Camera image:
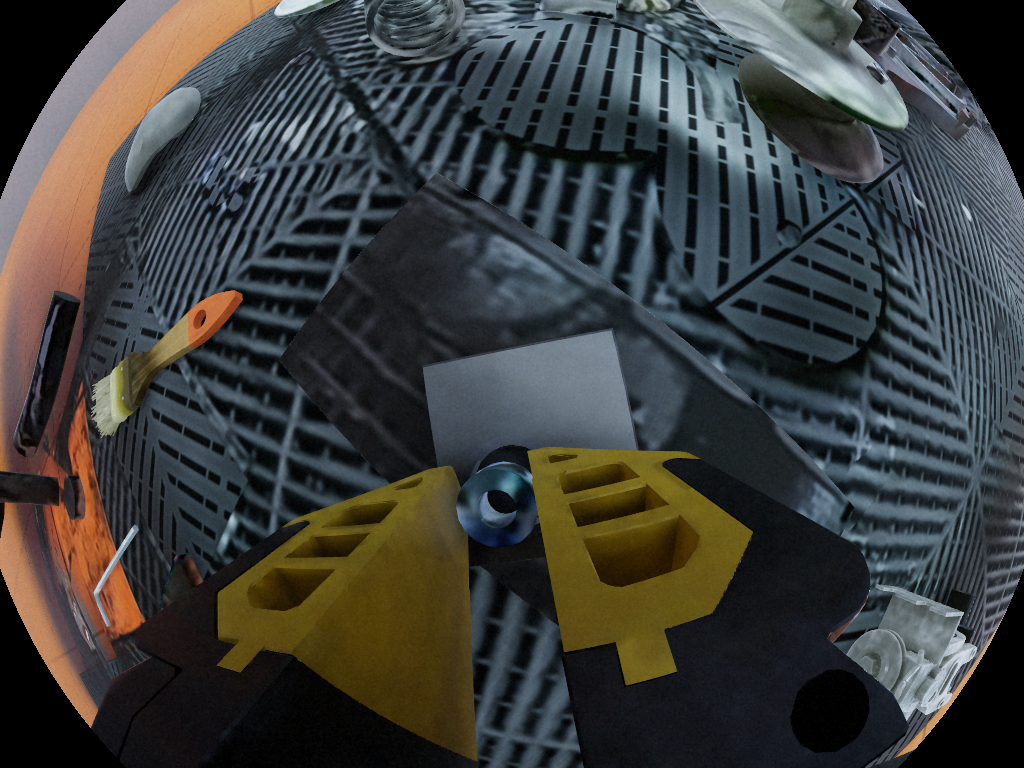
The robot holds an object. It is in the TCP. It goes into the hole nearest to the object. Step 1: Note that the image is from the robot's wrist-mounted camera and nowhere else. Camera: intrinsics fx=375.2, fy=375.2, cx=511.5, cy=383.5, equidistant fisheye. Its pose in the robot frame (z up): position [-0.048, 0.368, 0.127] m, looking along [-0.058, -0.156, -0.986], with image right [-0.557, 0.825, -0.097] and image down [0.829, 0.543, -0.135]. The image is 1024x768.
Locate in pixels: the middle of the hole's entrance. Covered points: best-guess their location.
[512, 488]
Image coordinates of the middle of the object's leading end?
[505, 496]
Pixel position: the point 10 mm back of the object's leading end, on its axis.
[498, 505]
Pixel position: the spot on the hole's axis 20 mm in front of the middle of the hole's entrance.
[502, 502]
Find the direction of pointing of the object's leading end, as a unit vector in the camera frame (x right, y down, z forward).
[0.13, 0.07, 0.99]
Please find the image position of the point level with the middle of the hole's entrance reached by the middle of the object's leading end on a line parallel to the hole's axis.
[507, 493]
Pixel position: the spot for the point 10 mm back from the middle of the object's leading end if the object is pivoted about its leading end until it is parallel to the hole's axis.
[500, 503]
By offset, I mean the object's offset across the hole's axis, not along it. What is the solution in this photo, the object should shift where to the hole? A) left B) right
B
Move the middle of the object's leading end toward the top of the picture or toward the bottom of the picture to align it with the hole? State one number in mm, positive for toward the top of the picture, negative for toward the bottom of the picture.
1
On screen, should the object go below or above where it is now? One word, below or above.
above
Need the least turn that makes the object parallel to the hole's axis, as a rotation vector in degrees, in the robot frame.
[0, -4, 0]
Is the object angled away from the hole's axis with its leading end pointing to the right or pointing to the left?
Right
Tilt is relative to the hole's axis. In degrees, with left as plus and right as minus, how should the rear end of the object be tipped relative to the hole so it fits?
-2°
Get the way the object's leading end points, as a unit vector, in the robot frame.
[-0.07, -0.01, -1.00]
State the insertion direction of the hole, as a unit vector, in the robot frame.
[0.00, 0.00, -1.00]
